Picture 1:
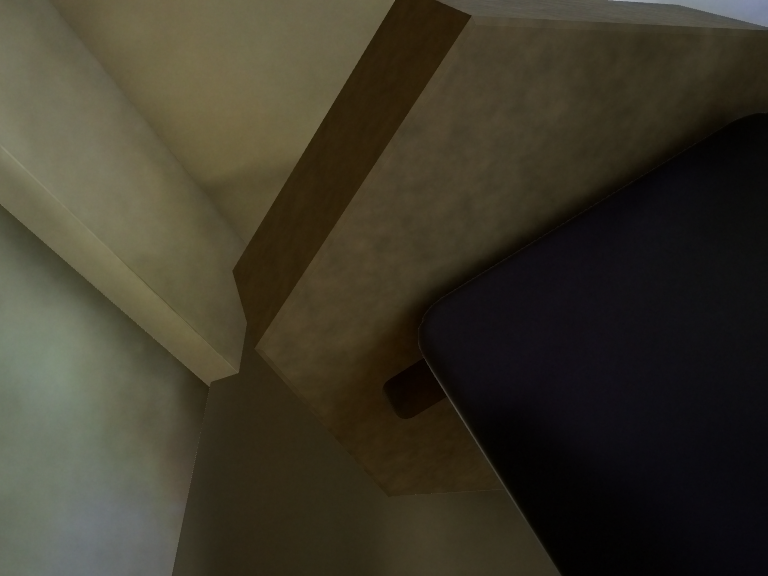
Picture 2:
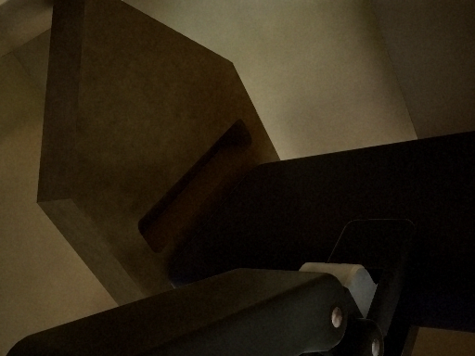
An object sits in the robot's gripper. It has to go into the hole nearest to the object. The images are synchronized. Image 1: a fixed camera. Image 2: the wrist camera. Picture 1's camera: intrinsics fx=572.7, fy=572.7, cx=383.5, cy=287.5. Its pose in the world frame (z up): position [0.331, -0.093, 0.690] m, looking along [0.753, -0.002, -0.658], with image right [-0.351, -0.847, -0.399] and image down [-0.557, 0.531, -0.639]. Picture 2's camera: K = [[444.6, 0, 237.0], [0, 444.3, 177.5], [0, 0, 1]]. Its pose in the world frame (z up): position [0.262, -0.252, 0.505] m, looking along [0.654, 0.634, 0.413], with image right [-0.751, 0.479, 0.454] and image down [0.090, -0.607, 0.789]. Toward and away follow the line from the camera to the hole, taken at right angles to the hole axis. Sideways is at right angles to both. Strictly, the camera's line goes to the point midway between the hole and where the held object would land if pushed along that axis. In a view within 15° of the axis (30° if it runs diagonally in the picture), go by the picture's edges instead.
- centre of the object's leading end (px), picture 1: [585, 226]
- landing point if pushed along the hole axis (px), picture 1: [577, 219]
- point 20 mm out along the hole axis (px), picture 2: [234, 174]
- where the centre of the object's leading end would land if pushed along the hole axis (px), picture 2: [212, 222]
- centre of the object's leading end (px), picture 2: [217, 222]
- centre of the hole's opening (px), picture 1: [555, 303]
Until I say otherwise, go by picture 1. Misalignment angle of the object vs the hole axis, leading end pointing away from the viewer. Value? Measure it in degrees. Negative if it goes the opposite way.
-1
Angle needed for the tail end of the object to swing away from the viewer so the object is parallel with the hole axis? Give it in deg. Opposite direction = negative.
-1
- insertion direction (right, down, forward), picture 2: [-0.75, 0.09, 0.65]
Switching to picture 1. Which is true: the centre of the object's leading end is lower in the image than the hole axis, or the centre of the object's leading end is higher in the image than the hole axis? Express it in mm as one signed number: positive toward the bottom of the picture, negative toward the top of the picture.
-16.4
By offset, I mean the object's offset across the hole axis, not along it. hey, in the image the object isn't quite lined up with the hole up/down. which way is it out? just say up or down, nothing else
up
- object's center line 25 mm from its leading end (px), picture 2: [257, 220]
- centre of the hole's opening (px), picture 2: [203, 178]
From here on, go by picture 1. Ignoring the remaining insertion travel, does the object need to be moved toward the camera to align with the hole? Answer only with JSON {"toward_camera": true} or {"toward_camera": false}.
{"toward_camera": false}
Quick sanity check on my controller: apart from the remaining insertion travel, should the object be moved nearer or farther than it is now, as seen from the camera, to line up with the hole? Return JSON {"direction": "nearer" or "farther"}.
{"direction": "farther"}
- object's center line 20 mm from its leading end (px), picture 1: [655, 280]
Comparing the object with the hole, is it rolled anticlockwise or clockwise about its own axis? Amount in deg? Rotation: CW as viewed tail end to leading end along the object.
0 degrees
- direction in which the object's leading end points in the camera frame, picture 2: [-0.74, 0.10, 0.66]
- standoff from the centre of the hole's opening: 3.0 mm
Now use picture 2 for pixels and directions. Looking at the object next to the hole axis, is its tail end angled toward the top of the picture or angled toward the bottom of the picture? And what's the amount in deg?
1 degree up
